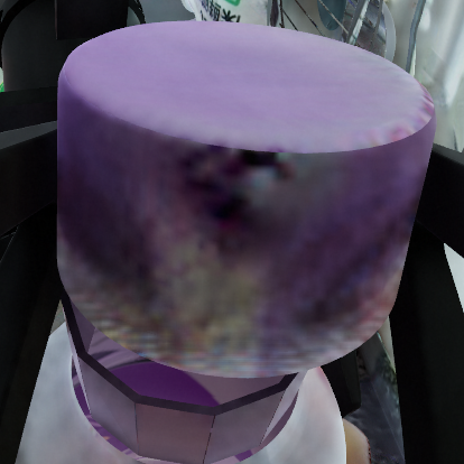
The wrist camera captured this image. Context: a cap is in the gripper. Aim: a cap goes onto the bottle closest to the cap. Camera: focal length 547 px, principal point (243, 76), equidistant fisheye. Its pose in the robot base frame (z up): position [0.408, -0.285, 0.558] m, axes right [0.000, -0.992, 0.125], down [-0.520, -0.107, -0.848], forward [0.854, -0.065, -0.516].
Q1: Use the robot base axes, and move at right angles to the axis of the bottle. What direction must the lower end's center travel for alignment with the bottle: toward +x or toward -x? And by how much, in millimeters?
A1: +x, 0.3 mm
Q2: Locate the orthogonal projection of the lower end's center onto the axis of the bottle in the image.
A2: (201, 245)
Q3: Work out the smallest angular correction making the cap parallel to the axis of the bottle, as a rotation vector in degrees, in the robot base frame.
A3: [1, -13, 0]
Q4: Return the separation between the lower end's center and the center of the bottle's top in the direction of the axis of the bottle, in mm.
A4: 12.3 mm
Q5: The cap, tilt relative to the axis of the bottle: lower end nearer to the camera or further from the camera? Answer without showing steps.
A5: nearer
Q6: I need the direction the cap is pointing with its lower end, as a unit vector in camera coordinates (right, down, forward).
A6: [-0.11, 0.94, 0.32]
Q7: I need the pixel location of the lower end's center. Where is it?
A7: (229, 250)
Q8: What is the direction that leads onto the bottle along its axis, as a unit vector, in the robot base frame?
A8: [0.00, 0.00, -1.00]
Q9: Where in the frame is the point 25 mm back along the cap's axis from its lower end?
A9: (249, 87)
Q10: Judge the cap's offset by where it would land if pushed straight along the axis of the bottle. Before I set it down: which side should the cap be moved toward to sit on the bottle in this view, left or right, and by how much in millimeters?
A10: Left, 4.2 millimeters
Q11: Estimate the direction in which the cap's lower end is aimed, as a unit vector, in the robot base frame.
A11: [-0.22, -0.02, -0.98]
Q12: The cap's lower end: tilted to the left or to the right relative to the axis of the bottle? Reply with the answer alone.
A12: right
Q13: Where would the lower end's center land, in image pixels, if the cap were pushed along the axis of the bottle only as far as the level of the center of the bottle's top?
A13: (221, 298)
